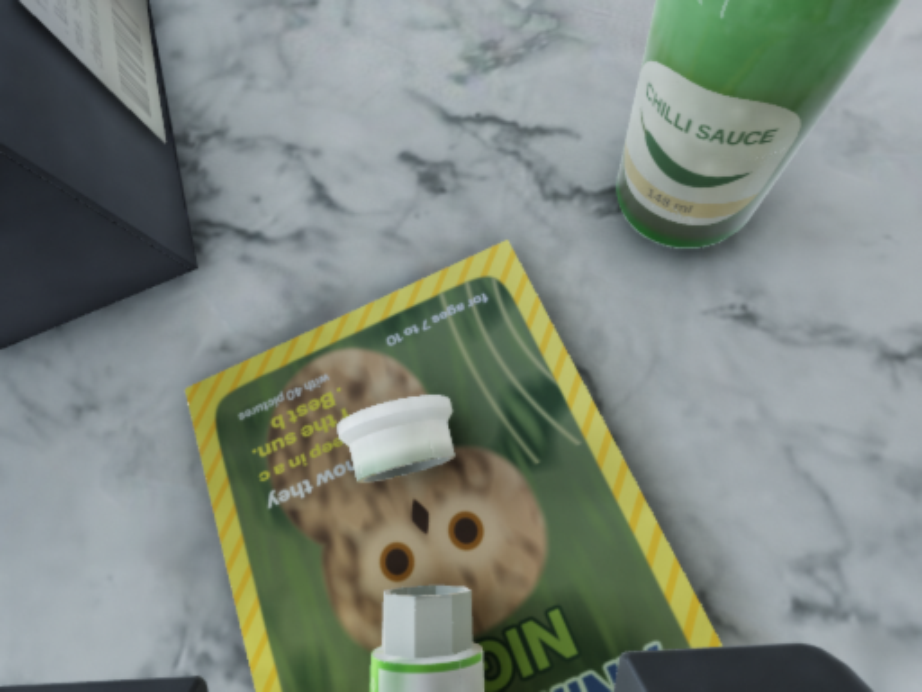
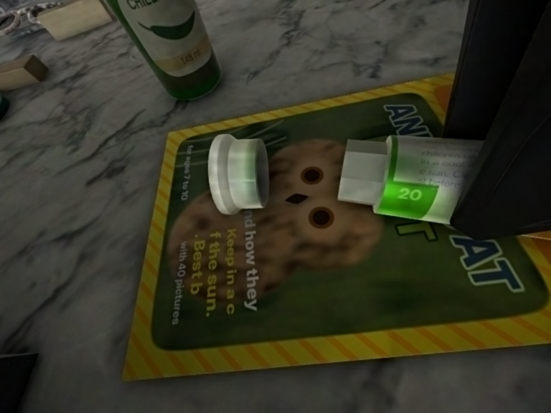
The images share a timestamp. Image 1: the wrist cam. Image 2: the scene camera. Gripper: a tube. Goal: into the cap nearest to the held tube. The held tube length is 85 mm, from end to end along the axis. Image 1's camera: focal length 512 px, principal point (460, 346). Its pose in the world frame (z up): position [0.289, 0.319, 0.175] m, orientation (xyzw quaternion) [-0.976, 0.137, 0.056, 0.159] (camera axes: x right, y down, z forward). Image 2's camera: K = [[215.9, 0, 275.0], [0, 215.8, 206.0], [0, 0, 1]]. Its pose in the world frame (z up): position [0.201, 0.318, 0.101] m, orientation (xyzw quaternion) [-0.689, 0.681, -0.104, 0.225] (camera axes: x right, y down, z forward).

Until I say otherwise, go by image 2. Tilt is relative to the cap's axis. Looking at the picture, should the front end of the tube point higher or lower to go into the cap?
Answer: lower

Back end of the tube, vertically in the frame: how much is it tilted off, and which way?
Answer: 9°, down

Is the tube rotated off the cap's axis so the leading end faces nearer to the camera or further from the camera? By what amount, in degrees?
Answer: Further, 10°

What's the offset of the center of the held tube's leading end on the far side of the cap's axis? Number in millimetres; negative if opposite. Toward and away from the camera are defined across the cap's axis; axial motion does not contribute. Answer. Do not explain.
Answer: -2.4

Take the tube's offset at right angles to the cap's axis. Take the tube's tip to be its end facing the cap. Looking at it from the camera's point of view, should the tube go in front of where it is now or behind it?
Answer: behind

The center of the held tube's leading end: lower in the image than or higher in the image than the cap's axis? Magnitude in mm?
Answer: Lower, 0.1 mm

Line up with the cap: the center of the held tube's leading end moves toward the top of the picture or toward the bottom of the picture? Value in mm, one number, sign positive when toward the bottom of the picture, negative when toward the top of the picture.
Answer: -0.1
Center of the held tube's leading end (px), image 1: (426, 590)
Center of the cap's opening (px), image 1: (407, 469)
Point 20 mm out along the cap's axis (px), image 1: (423, 541)
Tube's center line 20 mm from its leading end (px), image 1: (427, 676)
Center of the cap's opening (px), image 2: (263, 174)
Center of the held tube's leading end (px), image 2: (342, 171)
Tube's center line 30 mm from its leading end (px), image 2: (430, 180)
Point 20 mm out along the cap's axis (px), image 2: (311, 172)
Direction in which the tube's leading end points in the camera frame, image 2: [-0.94, -0.16, 0.29]
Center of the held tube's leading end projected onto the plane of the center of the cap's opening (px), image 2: (262, 174)
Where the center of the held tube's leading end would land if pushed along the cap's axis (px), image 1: (400, 470)
